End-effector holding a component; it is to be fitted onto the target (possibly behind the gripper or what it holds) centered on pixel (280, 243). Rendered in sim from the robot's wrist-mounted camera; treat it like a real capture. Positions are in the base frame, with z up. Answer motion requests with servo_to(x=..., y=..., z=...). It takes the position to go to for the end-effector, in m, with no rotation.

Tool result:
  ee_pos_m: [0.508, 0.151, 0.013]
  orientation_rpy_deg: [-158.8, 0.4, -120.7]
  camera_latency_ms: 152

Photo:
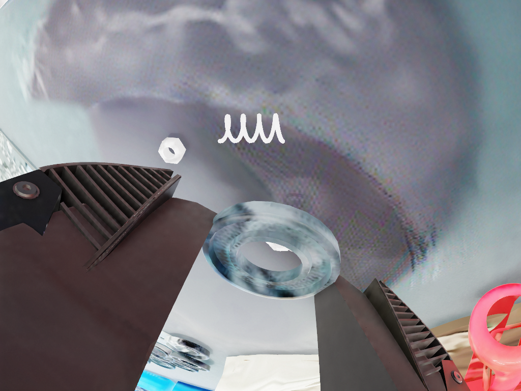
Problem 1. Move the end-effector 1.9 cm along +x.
servo_to(x=0.527, y=0.151, z=0.013)
